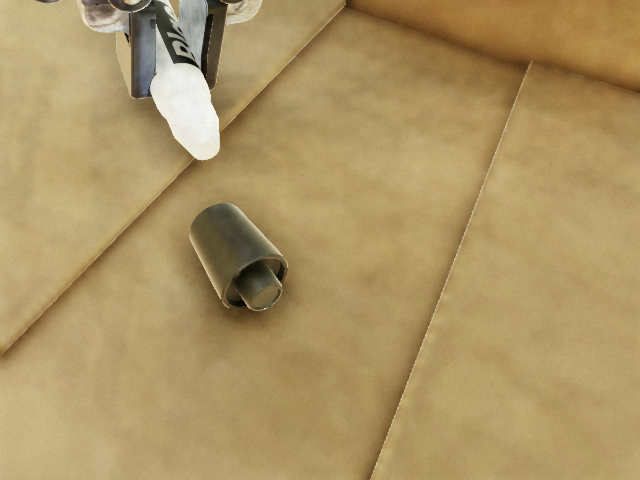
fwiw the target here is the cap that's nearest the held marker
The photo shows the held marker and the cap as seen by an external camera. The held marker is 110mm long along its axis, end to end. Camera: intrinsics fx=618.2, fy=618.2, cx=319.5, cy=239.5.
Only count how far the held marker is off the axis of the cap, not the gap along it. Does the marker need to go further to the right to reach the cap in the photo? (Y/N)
N

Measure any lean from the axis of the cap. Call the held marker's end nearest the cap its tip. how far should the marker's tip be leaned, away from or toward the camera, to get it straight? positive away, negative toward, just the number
-5°

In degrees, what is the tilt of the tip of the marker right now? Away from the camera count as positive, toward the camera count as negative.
+5°

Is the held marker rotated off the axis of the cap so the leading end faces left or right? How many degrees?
left, 11°

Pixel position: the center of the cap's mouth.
(214, 224)

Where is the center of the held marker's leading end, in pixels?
(206, 150)

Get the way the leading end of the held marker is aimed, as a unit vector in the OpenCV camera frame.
[0.41, 0.79, -0.45]

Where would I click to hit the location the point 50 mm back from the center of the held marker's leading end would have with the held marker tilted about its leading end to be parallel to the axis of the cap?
(139, 63)

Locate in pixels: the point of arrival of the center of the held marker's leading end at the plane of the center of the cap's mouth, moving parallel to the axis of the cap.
(249, 206)
